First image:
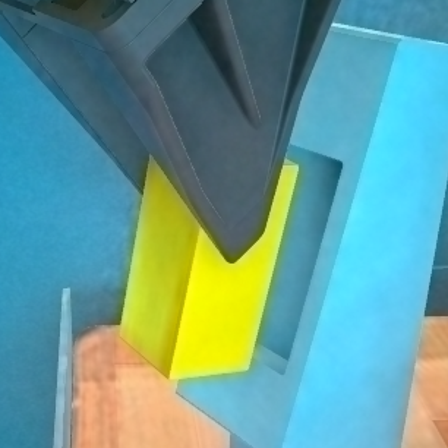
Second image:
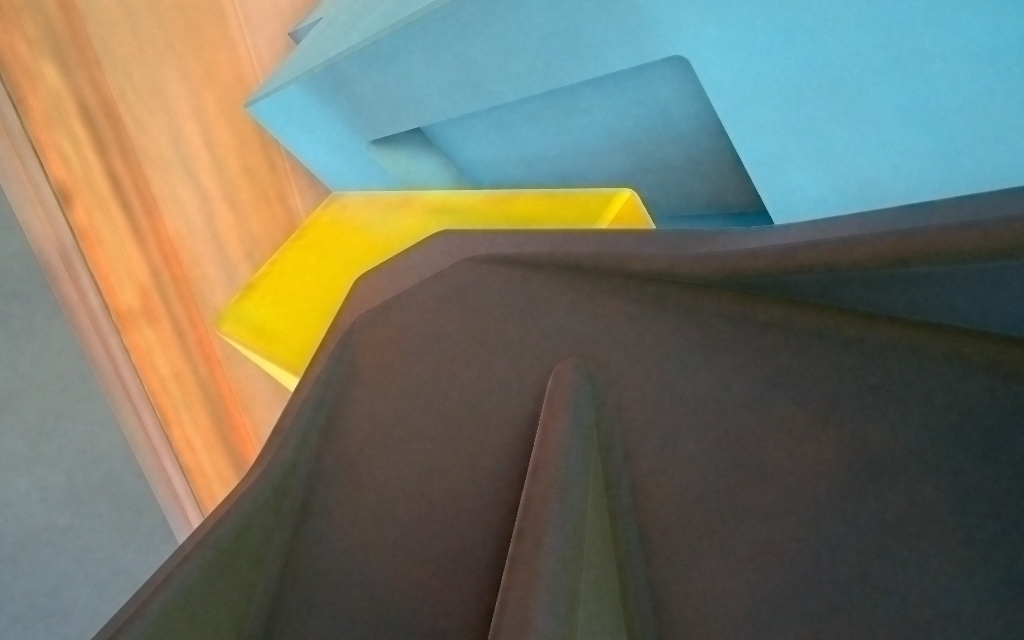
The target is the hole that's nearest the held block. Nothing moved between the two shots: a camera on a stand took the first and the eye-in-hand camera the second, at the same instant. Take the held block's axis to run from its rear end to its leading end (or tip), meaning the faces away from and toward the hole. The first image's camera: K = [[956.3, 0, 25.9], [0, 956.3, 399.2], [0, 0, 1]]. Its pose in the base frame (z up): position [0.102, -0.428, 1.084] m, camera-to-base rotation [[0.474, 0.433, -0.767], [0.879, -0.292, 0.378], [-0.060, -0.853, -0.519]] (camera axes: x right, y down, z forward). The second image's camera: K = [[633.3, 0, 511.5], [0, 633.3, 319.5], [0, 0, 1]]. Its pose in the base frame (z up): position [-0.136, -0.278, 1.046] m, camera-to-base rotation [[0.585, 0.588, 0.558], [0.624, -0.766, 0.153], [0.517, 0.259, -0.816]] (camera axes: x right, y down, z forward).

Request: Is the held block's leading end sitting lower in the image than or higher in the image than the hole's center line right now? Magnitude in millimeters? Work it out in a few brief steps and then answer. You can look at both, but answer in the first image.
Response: Leading end at [243, 255], hole at [274, 256]
Gap along the axis ≈ 12.4 mm
Pushed straight in, it lands at [275, 254]
Its miss has a component of 2.4 px toward the top of the picture
Scale that way ≈ 3.49 px/mm
Offset = 2.4 / 3.49 = 0.7 mm
Answer: 0.7 mm higher

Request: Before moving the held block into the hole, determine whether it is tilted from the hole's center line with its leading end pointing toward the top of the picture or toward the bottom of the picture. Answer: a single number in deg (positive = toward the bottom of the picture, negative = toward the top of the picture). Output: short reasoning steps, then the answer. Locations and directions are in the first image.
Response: Leading end at [243, 255]
20 mm back along its center line: [184, 258]
If it were straight, that would be at [187, 256]
The difference has a component of 2.1 px toward the bottom of the picture
At about 3.69 px/mm, that's 2.1 / 3.69 = 0.6 mm
Its rear end leans asin(0.6 / 20) = 2° that way, so its leading end points toward the top of the picture
Answer: -2

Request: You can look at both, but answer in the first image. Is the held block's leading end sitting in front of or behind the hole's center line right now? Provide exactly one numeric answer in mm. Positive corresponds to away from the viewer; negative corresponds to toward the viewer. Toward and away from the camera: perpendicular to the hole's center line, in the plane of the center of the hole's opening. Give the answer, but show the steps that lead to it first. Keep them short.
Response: The first image: leading end at [243, 255], hole at [274, 256]
The second image: leading end at [504, 266], hole at [543, 197]
Let g be the gap along the axis, d the offset away from the first image's camera, and s the offset downward in the first image
s ≈ -0.7 mm
In the first image it looks 8.6 mm out along the axis: 0.72 g + 0.69 d = 8.6
In the second image it looks 0.6 mm across the axis (right is positive): -0.97 d - 0.23 s = 0.6
Solving: g = 12.4 mm, d = -0.5 mm
Answer: -0.5

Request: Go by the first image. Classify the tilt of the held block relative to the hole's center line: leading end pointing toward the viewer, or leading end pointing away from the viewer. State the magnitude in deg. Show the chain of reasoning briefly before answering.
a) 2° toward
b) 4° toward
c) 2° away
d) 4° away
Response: Leading end at [243, 255]
20 mm back along its center line: [184, 258]
If it were straight, that would be at [187, 256]
The difference has a component of 3.5 px away from the viewer
At about 2.33 px/mm, that's 3.5 / 2.33 = 1.5 mm
Its rear end leans asin(1.5 / 20) = 4° that way, so its leading end points toward the viewer
Answer: b

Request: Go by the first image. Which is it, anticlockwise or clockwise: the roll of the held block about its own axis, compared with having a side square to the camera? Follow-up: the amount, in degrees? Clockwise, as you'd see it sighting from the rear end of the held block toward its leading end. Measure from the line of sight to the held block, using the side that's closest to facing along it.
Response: 23° clockwise

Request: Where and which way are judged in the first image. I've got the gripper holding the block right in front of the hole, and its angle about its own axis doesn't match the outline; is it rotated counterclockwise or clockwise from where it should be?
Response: It's rotated 2° clockwise from where it should be.

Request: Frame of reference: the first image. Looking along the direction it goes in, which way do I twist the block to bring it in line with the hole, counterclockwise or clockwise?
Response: Twist it 2° counterclockwise.

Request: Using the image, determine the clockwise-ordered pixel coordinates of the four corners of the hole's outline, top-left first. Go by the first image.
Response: [264, 135], [344, 162], [284, 376], [216, 335]

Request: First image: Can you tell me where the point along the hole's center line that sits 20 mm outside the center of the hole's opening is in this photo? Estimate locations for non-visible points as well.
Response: [221, 258]

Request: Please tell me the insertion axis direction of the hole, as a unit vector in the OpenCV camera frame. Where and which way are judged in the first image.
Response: [0.87, -0.09, 0.48]

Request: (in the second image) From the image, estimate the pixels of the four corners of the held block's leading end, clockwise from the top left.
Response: [333, 187], [636, 180], [744, 377], [442, 306]

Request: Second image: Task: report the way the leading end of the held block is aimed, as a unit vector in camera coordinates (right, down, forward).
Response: [0.56, -0.76, 0.33]

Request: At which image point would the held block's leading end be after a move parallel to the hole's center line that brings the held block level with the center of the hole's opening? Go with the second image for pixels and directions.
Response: [548, 198]
